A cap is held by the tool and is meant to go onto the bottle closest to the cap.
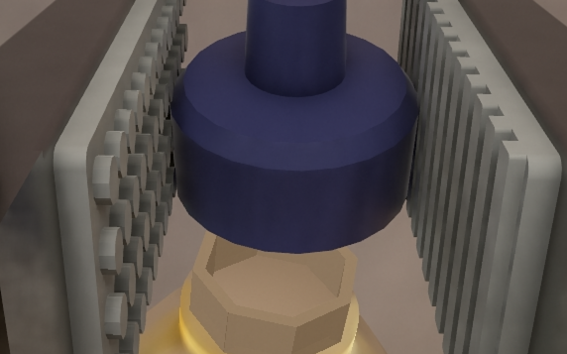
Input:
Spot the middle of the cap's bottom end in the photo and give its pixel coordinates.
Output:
x=291, y=176
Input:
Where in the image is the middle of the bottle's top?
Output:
x=277, y=263
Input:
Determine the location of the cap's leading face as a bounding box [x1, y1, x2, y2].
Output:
[175, 111, 408, 254]
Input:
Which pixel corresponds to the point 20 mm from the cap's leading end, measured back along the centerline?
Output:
x=297, y=3
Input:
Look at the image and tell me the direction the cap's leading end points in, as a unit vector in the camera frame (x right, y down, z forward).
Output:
[0.00, 0.75, 0.66]
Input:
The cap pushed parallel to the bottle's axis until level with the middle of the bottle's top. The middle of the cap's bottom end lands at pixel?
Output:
x=277, y=264
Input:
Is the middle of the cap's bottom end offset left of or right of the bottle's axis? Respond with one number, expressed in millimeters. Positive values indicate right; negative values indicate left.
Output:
0.0
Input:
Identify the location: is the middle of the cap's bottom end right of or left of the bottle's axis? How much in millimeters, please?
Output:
0.0 mm
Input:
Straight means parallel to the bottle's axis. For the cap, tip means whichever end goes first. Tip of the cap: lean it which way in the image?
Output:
Left
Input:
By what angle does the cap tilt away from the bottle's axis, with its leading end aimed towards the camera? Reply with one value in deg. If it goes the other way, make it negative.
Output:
+0.8
